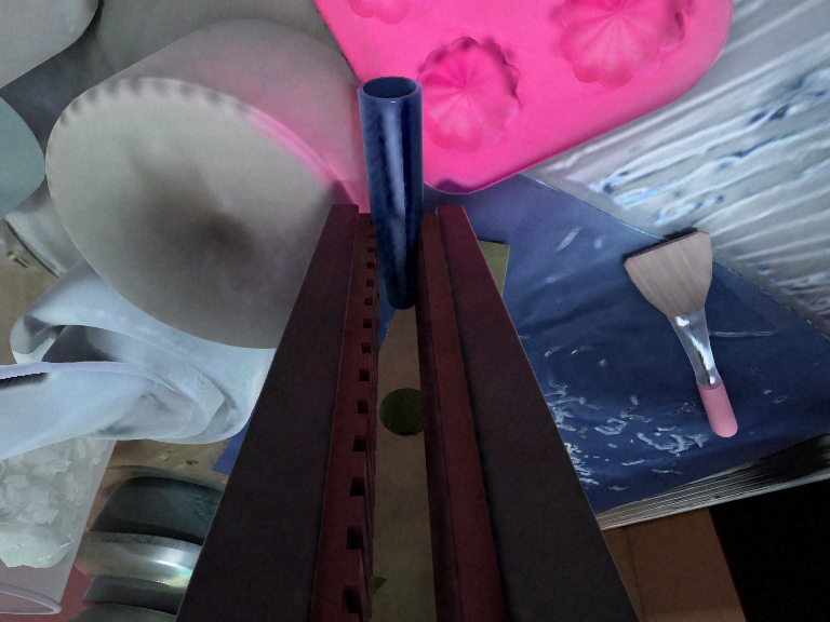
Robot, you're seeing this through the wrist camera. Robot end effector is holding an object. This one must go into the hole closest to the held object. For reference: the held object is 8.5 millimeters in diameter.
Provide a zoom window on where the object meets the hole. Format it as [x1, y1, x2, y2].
[220, 40, 640, 460]
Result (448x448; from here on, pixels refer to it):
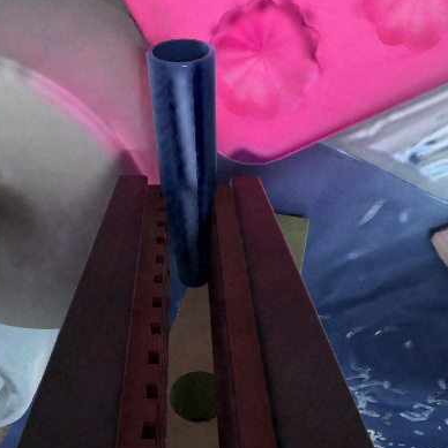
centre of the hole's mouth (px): [198, 395]
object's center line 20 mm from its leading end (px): [188, 188]
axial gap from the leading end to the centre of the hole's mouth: 32.4 mm
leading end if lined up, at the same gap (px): [197, 296]
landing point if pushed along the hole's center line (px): [196, 379]
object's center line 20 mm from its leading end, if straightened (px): [192, 185]
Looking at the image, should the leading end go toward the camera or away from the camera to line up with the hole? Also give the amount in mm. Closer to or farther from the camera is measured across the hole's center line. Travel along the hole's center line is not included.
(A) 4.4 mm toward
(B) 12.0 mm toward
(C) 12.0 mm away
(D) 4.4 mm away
A
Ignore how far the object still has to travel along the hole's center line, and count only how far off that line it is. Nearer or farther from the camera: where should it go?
nearer
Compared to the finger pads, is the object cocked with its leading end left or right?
right
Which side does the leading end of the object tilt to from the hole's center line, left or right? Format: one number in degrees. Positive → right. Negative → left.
1
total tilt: 2 degrees
